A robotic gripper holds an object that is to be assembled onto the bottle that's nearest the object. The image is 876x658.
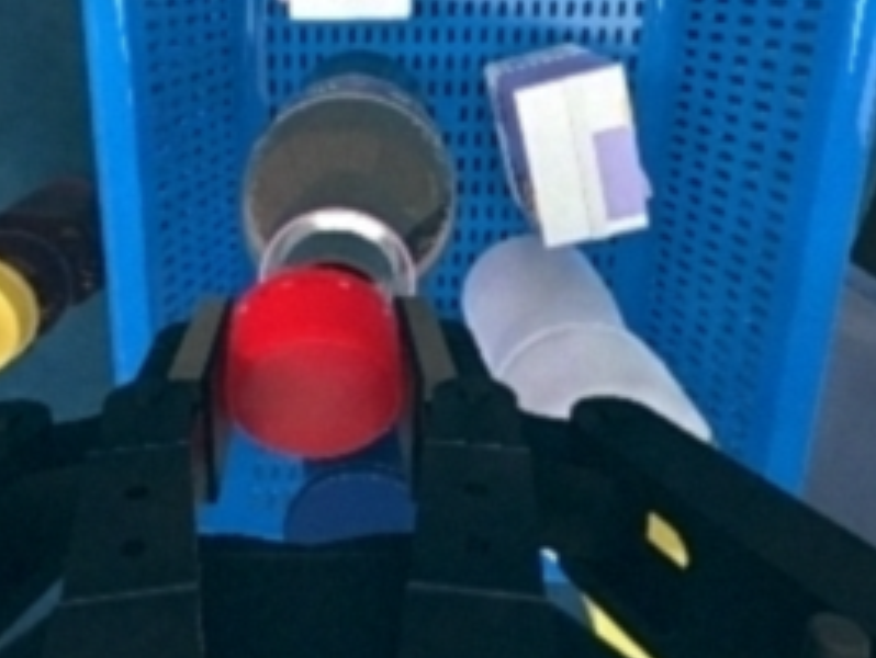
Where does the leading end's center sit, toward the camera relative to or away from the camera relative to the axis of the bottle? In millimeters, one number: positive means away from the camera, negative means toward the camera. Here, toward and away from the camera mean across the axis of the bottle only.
+0.6

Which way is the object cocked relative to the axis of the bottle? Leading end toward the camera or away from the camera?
toward

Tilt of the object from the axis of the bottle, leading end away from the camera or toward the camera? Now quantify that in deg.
14° toward

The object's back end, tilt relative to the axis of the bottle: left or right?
right

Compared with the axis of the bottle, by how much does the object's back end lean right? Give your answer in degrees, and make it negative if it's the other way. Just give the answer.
+7

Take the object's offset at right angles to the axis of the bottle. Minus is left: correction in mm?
2.8 mm

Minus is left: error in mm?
-2.8 mm

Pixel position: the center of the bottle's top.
(332, 315)

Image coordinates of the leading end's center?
(314, 335)

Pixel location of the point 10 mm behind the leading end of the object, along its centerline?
(314, 373)

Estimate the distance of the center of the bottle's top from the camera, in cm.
16.0 cm

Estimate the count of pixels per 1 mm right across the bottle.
5.2

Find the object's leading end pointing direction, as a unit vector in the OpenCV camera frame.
[-0.01, -0.54, 0.84]

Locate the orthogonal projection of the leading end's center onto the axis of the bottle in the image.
(329, 334)
